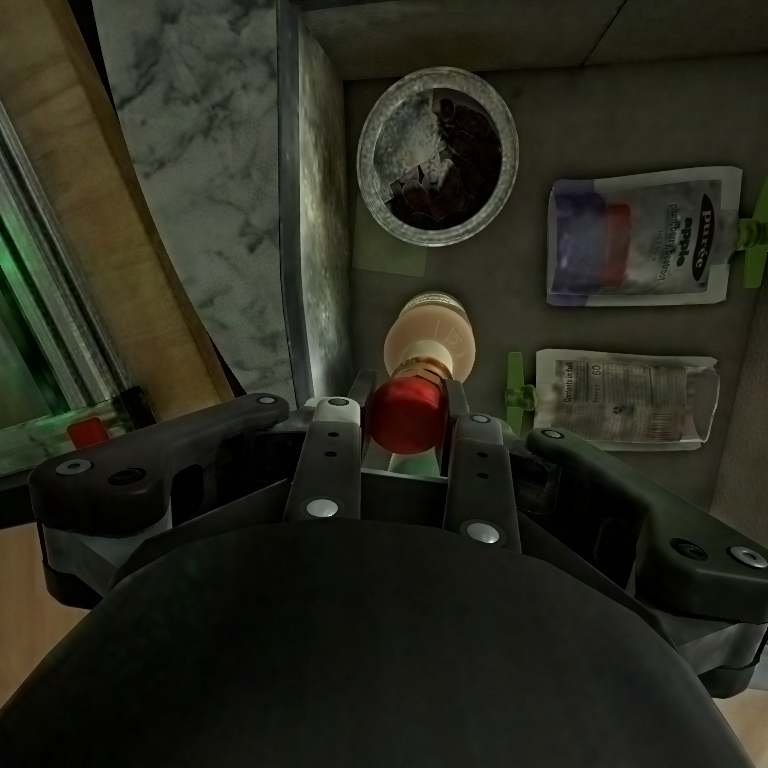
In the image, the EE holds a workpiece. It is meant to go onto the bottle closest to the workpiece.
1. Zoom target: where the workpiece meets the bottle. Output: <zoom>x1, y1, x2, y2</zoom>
<zoom>340, 340, 480, 480</zoom>
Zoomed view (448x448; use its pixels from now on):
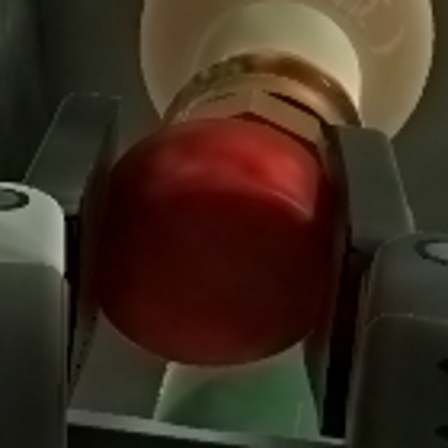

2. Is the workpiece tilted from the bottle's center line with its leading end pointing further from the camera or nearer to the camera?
Nearer

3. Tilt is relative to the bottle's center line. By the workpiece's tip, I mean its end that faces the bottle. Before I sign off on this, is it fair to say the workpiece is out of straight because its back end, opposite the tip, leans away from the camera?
Yes

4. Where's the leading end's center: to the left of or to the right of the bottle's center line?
Left

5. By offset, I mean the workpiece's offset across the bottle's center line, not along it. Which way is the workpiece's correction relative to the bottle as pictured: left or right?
Right

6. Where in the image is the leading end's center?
(215, 211)

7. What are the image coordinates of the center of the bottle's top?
(242, 202)

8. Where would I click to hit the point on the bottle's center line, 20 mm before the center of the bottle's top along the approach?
(227, 269)

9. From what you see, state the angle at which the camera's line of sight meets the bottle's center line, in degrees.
20°

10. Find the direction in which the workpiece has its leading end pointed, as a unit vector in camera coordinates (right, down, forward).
[0.13, -0.51, 0.85]

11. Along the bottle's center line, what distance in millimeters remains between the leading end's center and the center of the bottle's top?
4.9 mm

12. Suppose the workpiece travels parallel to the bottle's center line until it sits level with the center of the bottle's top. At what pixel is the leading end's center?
(219, 196)

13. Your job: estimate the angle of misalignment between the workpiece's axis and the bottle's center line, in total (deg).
14°
